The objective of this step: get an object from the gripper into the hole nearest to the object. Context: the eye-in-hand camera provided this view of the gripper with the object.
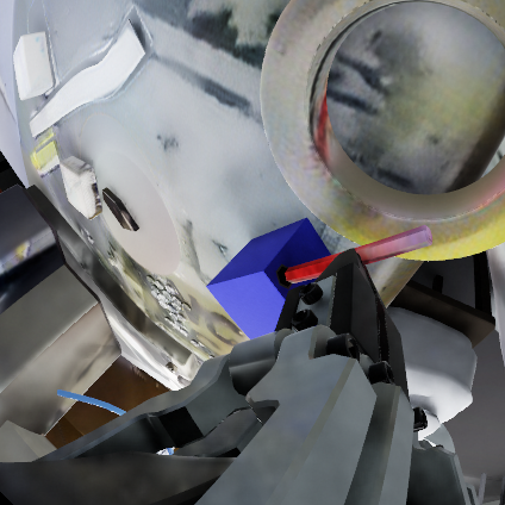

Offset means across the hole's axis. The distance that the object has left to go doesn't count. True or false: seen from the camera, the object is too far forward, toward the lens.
False
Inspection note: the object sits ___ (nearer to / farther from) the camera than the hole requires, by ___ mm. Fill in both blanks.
Farther from, 2 mm
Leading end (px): (289, 275)
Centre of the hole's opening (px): (285, 276)
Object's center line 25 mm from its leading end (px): (337, 263)
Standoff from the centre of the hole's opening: 0 mm
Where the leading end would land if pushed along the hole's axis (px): (289, 276)
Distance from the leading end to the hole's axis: 2 mm
